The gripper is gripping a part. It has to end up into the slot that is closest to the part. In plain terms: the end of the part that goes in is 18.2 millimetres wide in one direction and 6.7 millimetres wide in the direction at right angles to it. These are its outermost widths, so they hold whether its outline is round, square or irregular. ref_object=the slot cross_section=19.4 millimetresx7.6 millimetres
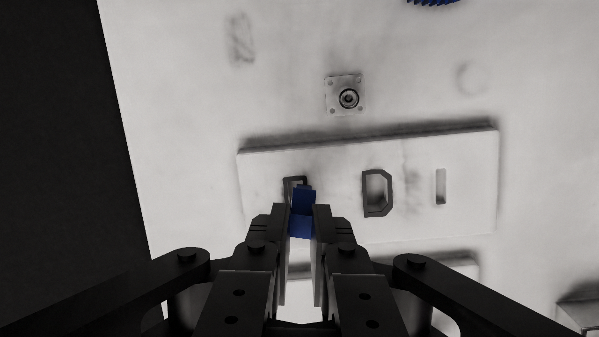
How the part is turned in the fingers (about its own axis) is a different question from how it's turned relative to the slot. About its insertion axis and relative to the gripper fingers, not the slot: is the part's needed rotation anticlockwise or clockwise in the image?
anticlockwise
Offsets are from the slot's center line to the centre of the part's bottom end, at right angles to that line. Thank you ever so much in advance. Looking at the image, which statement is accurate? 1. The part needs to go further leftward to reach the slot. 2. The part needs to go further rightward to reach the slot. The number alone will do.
1
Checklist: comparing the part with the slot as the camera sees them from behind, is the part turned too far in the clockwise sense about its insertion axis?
Yes
